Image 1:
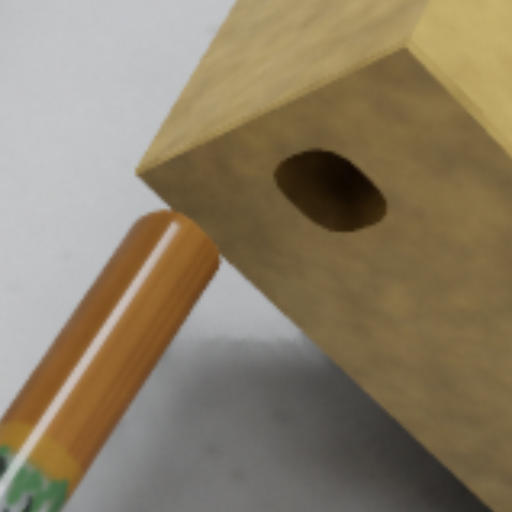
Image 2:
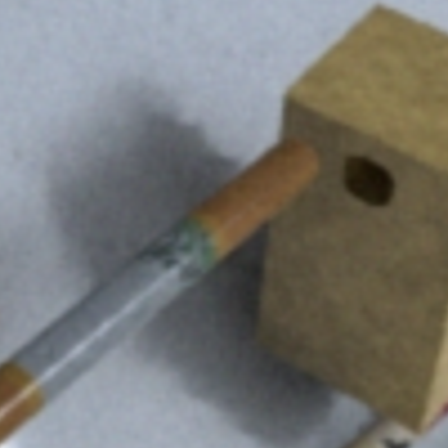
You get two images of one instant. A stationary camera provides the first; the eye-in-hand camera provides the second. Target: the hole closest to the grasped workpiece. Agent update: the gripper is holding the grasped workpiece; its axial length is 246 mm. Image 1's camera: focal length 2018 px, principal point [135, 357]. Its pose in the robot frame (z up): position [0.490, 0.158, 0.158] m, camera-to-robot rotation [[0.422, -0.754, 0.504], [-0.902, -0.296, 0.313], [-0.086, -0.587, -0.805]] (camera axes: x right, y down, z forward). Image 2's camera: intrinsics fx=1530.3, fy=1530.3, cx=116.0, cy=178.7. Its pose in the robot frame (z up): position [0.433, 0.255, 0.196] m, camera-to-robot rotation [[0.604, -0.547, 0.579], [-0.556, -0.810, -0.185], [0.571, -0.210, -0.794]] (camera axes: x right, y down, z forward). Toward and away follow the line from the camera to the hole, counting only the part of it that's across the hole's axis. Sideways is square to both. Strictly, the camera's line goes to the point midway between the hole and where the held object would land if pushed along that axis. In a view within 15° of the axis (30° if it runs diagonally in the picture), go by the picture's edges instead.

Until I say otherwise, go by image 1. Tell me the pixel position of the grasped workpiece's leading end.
[181, 237]
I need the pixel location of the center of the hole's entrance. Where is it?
[330, 191]
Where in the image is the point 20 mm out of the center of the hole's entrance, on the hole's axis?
[221, 399]
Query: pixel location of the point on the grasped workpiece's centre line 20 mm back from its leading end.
[45, 443]
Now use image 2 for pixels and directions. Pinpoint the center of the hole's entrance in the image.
[368, 181]
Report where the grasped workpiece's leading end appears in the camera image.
[300, 157]
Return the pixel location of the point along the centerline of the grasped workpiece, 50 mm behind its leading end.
[56, 358]
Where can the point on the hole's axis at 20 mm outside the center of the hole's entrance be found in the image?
[292, 263]
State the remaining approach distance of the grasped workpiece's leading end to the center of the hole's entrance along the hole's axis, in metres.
0.0067 m
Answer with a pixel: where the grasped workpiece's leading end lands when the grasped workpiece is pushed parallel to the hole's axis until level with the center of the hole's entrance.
[326, 131]
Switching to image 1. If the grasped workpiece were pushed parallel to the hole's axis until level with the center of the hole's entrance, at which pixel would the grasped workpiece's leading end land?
[218, 173]
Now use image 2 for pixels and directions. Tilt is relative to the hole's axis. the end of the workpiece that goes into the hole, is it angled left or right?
right
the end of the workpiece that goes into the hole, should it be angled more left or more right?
left
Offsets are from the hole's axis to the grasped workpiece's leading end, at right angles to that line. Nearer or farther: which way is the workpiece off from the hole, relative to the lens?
Nearer
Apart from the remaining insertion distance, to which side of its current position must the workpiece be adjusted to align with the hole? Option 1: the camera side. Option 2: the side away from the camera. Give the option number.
2
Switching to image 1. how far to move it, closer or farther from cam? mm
closer, 4.6 mm
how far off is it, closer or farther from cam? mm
farther, 4.6 mm
